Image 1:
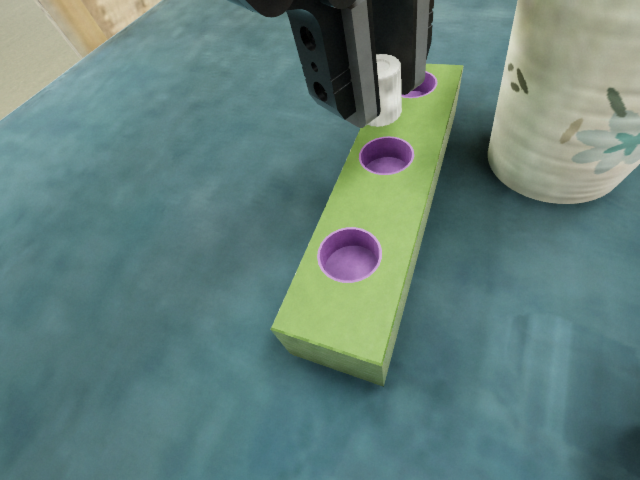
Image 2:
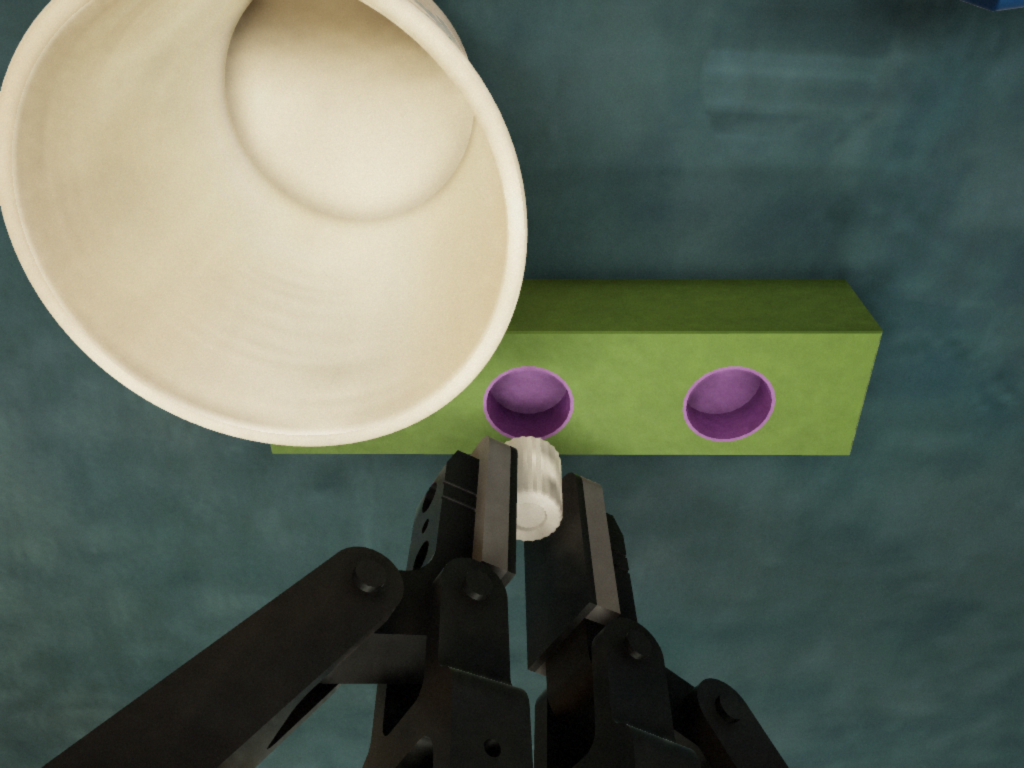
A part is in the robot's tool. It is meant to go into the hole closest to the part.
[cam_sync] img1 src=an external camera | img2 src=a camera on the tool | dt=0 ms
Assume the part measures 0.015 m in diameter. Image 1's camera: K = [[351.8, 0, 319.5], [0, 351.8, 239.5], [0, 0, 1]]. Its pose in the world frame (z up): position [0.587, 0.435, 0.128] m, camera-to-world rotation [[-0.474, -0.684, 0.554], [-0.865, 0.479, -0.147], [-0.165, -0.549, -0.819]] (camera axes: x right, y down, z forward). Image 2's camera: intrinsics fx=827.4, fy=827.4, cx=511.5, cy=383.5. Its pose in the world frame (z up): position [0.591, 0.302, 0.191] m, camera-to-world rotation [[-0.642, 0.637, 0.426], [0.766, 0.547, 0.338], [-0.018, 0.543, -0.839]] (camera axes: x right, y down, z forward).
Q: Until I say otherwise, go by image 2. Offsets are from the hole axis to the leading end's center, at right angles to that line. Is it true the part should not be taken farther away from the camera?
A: Yes
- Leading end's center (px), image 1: (379,113)
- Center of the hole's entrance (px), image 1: (386,154)
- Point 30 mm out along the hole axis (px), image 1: (385,87)
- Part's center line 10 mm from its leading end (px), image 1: (378,88)
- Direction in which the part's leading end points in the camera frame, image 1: [0.17, 0.53, 0.83]
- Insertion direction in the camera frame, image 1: [0.16, 0.55, 0.82]
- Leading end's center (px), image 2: (526,462)
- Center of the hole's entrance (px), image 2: (528,404)
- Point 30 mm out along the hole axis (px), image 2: (528,485)
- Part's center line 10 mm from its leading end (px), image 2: (527,491)
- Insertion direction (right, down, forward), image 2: [0.02, -0.54, 0.84]
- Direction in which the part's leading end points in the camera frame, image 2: [0.00, -0.55, 0.84]
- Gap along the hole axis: 19 mm
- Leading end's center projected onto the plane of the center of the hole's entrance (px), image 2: (527,412)
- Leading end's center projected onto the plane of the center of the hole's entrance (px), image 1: (381,153)
